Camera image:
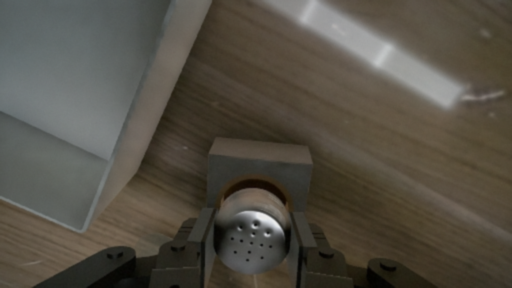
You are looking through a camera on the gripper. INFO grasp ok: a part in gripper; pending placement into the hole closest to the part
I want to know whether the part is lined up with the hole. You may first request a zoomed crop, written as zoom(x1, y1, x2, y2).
zoom(160, 118, 330, 288)
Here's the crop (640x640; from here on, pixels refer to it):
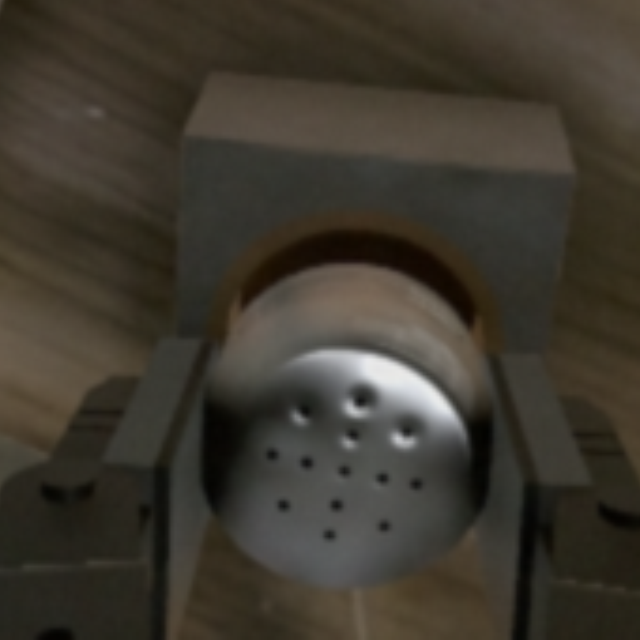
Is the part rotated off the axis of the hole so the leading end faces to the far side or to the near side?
far side
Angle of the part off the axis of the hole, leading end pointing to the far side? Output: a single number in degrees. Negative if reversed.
+10
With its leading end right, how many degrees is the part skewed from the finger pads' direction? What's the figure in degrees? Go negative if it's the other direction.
+1
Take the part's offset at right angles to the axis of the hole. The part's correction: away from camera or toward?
Away from the camera.
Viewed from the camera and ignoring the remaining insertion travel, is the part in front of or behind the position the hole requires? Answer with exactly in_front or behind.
in_front
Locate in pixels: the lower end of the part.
(349, 391)
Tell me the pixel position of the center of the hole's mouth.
(354, 343)
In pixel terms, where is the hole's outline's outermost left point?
(227, 332)
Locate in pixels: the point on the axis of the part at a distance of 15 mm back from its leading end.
(346, 447)
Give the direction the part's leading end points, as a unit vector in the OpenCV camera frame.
[0.02, -0.20, 0.98]
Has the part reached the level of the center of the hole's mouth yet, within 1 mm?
no
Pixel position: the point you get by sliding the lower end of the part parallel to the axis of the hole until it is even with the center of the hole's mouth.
(355, 320)
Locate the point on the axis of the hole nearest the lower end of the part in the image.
(348, 415)
